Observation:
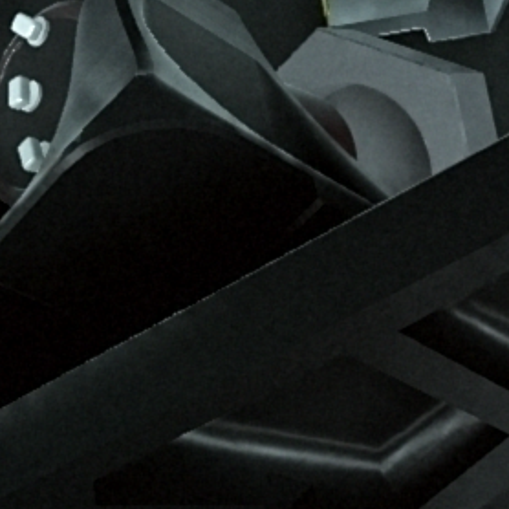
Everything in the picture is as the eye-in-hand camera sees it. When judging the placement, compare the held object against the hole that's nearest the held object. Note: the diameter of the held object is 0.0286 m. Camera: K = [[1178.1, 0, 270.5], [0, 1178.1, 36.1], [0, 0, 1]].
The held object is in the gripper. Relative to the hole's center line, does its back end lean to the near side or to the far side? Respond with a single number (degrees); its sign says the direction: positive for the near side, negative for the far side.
-12
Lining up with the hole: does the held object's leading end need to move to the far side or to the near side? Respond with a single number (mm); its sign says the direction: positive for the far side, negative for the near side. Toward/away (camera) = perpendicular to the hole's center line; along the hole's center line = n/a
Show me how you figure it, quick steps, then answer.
Leading end at x=291, y=181, hole at x=345, y=175
Gap along the axis ≈ 26.8 mm
Pushed straight in, it lands at x=361, y=169
Its miss has a component of 17.2 px to the near side
Scale that way ≈ 5.0 px/mm
Offset = 17.2 / 5.0 = 3.4 mm
=> 3.4
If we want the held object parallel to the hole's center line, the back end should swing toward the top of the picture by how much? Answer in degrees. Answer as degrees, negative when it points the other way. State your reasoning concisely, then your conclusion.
Leading end at x=291, y=181
50 mm back along its center line: x=40, y=101
If it were straight, that would be at x=99, y=214
The difference has a component of 124.5 px toward the top of the picture
At about 7.87 px/mm, that's 124.5 / 7.87 = 15.8 mm
Its back end leans asin(15.8 / 50) = 18° that way, so its leading end points toward the bottom of the picture
=> -18
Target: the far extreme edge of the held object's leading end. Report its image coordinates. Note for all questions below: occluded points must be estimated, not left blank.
x=227, y=198
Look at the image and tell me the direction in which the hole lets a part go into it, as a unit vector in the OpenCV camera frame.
[0.49, 0.03, 0.87]
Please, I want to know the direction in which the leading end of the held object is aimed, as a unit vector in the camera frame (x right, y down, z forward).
[0.67, 0.30, 0.68]
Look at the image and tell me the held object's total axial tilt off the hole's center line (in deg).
22
